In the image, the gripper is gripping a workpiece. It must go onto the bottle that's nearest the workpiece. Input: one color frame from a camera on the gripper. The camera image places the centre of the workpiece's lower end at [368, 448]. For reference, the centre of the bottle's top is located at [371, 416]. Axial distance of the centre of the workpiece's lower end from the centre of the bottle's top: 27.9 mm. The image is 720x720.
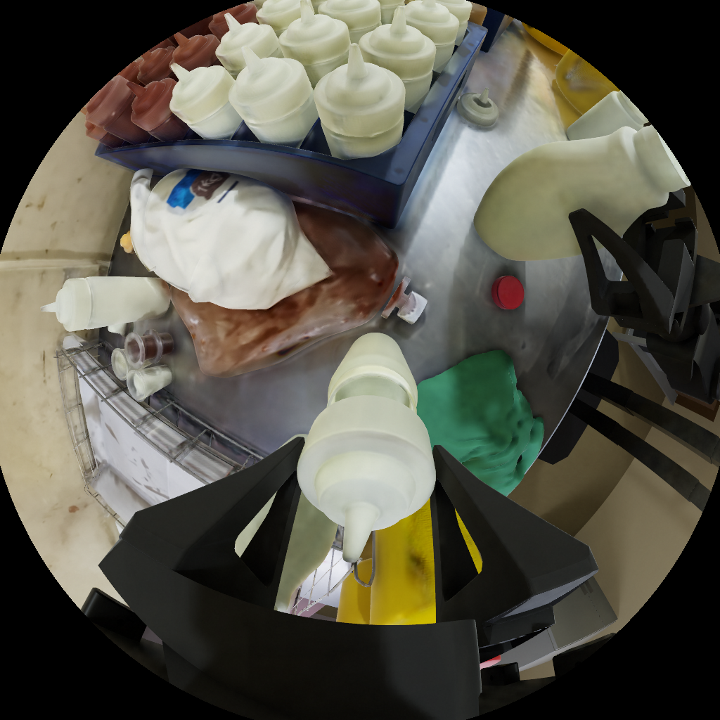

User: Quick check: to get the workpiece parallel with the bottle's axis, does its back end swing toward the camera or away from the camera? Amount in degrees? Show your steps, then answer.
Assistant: If it were straight, the workpiece would be seen about 32° from end-on
It's seen about 39° from end-on
Its back end leans 39 - 32 = 7° away from the camera, so its leading end points toward the camera
=> Toward, 7 deg
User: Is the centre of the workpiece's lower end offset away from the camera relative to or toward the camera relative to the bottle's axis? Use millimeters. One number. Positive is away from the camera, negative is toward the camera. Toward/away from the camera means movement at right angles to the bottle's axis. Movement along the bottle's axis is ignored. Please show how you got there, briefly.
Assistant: Leading end at [368, 448], bottle at [371, 416]
Gap along the axis ≈ 27.9 mm
Pushed straight on, it lands at [370, 421]
Its miss has a component of 4.6 px away from the camera
Scale that way ≈ 1.65 px/mm
Offset = 4.6 / 1.65 = 2.8 mm
=> 2.8
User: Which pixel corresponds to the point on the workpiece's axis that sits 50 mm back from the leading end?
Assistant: [358, 546]
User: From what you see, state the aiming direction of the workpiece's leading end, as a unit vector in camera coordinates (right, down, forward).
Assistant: [0.08, -0.33, 0.94]
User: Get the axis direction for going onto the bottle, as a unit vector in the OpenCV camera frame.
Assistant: [0.07, -0.21, 0.97]
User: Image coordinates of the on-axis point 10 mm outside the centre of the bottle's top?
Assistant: [370, 425]
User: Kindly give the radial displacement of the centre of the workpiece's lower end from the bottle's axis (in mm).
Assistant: 2.8 mm
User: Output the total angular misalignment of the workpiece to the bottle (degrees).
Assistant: 7 deg
